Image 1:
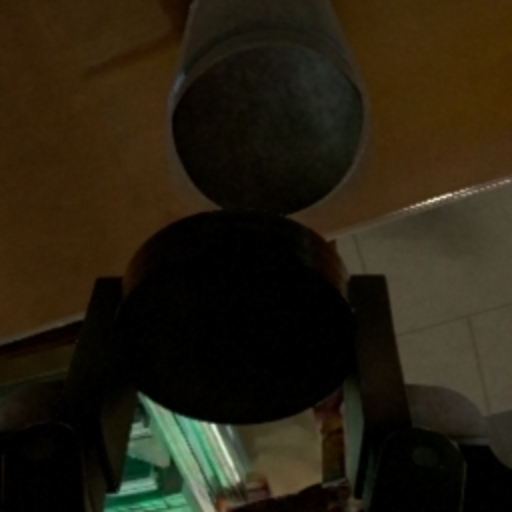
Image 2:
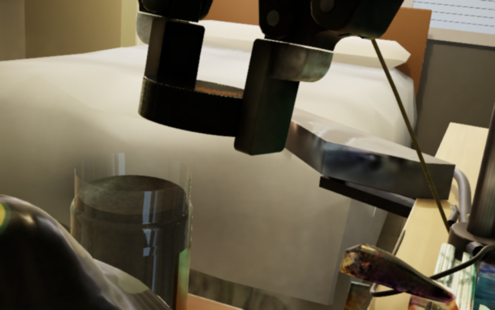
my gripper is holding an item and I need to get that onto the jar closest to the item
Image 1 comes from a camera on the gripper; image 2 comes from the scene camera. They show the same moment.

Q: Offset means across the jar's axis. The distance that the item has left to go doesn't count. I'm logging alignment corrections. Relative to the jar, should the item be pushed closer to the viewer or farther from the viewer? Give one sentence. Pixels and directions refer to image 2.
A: It should be pushed closer to the viewer.

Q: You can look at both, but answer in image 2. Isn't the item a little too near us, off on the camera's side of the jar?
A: No

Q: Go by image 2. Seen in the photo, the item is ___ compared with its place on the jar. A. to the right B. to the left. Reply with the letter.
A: A

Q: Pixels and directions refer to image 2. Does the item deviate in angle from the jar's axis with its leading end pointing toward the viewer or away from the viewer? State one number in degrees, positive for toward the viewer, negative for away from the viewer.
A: 4.7

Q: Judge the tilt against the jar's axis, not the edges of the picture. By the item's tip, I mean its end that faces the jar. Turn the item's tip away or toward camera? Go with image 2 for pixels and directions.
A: away

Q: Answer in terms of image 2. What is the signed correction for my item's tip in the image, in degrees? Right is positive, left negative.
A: 5.5°

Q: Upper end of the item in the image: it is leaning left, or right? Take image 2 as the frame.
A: right
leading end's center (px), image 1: [235, 303]
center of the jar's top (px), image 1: [267, 136]
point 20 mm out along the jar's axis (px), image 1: [270, 179]
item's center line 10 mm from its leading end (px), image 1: [234, 339]
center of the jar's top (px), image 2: [133, 193]
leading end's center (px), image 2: [200, 122]
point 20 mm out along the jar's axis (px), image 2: [135, 137]
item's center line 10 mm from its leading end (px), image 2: [204, 94]
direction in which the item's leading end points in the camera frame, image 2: [-0.18, 0.96, 0.20]
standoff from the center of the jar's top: 0.0239 m
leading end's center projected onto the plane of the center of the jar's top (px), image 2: [195, 184]
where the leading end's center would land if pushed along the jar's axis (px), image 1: [236, 241]

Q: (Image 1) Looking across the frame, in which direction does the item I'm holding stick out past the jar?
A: To the left.

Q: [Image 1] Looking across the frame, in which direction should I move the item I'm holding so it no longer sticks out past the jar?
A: To the right.

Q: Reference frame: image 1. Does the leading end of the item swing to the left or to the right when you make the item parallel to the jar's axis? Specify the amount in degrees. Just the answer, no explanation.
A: left, 0.5 degrees
